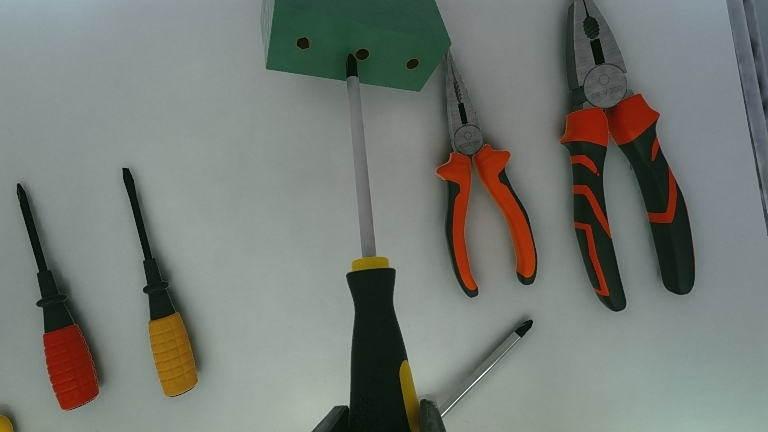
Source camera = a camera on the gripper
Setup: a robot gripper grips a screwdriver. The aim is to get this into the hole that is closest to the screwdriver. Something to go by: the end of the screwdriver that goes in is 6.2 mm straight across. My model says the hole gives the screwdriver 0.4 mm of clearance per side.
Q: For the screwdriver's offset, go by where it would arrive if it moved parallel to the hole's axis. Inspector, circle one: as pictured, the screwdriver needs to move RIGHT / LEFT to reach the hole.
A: Right
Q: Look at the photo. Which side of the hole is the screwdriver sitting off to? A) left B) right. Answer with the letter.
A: A
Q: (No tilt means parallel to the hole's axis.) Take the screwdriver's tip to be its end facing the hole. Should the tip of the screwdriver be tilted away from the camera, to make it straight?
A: Yes
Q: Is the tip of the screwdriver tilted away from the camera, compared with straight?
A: No
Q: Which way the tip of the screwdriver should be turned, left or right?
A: It should be turned to the left.
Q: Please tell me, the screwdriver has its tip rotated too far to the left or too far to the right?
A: Too far to the right.
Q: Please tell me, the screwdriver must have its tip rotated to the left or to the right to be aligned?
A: To the left.
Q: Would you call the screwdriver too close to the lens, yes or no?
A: Yes
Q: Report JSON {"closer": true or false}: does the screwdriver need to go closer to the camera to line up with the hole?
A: {"closer": false}
